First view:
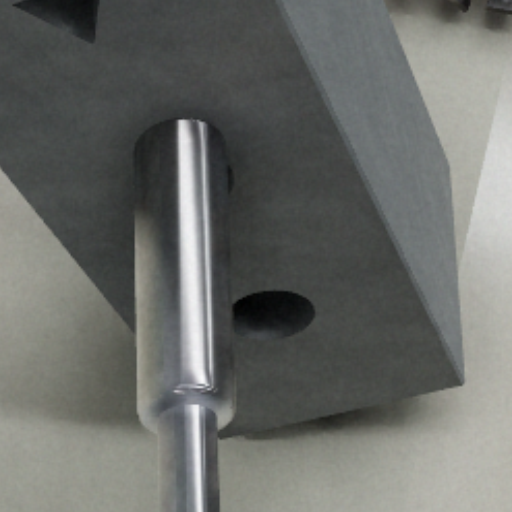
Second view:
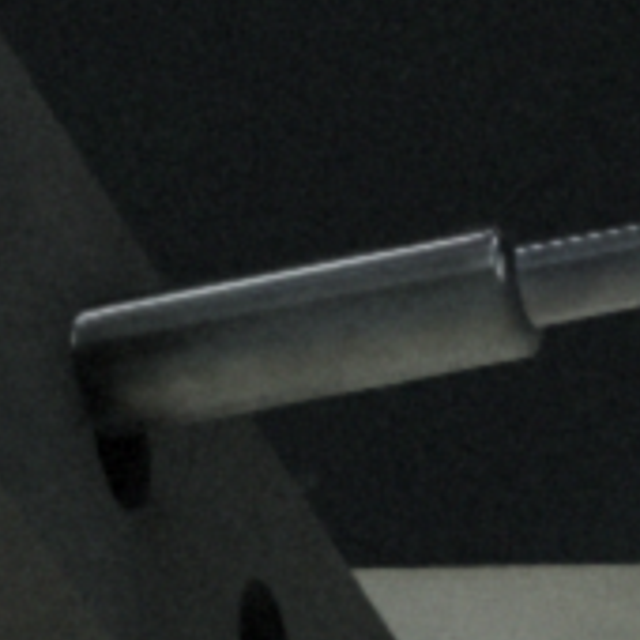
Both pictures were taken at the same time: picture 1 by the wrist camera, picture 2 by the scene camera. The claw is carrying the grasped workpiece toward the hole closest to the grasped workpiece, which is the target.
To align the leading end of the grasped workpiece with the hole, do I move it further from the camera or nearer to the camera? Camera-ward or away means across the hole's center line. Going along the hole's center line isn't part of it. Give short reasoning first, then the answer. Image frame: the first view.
The first view: leading end at [179, 147], hole at [183, 182]
The second view: leading end at [95, 371], hole at [122, 438]
Let g be the gap along the axis, d the offset away from the first view's camera, and s the offset to the right in the first view
s ≈ -0.4 mm
In the first view it looks -3.7 mm out along the axis: 0.8 g + 0.61 d = -3.7
In the second view it looks -5.2 mm across the axis (down is positive): 0.86 d - 0.52 s = -5.2
Solving: g = 0.2 mm, d = -6.3 mm
Answer: Further

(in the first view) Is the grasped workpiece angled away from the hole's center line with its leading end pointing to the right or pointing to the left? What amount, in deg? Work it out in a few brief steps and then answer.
Leading end at [179, 147]
30 mm back along its center line: [186, 388]
If it were straight, that would be at [182, 389]
The difference has a component of 4.1 px to the right
At about 9.73 px/mm, that's 4.1 / 9.73 = 0.4 mm
Its rear end leans asin(0.4 / 30) = 1° that way, so its leading end points to the left
Answer: Left, 1°

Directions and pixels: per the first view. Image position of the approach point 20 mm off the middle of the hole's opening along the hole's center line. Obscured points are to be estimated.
[185, 337]

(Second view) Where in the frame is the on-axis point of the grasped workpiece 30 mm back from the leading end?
[482, 295]

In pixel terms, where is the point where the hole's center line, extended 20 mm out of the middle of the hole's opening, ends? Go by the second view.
[376, 392]

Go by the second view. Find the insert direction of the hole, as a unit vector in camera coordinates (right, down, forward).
[-0.94, 0.17, 0.29]

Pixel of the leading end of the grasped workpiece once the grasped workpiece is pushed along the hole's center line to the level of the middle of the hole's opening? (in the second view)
[93, 371]

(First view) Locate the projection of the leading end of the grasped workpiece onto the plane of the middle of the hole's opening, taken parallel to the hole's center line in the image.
[179, 145]

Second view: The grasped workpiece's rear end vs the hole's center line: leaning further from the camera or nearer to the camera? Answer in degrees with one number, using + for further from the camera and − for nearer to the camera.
1
